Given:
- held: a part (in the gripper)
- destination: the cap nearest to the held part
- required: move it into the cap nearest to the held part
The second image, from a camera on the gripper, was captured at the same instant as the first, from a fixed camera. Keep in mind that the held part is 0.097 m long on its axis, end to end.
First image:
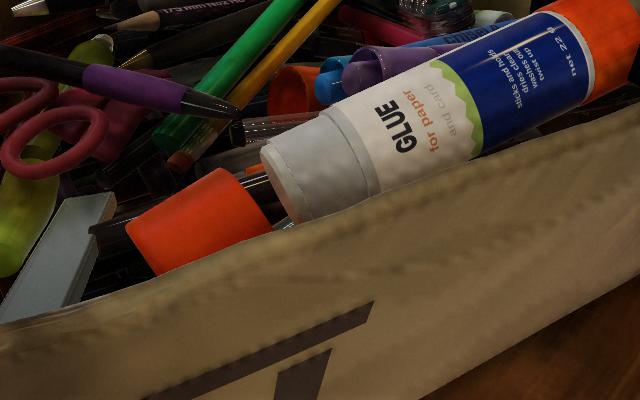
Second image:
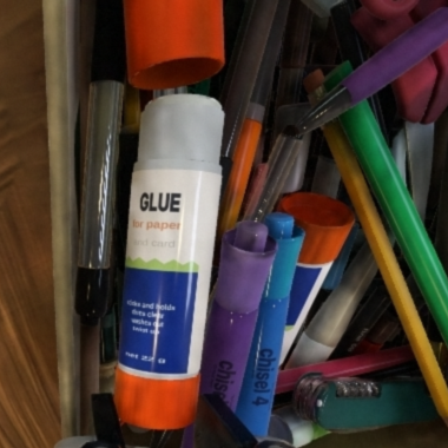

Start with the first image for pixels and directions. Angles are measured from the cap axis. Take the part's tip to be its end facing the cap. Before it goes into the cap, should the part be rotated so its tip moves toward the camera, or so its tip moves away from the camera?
It should be rotated so its tip moves toward the camera.
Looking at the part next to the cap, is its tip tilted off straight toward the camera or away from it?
Its tip is tilted off away from the camera.
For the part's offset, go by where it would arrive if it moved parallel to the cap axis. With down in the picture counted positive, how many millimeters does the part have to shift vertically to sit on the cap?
1.5 mm
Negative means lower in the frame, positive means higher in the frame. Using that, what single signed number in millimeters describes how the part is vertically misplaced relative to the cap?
+1.5 mm
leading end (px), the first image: (279, 191)
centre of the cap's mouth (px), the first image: (253, 216)
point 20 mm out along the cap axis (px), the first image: (321, 170)
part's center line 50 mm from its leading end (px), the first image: (457, 99)
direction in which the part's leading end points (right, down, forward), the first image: [-0.87, 0.46, -0.16]
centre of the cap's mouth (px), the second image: (175, 74)
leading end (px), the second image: (183, 104)
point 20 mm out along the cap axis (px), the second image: (180, 146)
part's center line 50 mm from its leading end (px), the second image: (169, 275)
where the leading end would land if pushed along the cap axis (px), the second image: (181, 73)
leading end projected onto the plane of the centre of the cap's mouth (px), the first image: (249, 211)
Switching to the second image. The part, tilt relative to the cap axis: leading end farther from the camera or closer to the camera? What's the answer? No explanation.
farther
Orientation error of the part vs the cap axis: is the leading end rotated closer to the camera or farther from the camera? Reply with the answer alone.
farther
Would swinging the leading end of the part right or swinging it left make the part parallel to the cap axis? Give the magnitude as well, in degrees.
left, 9°
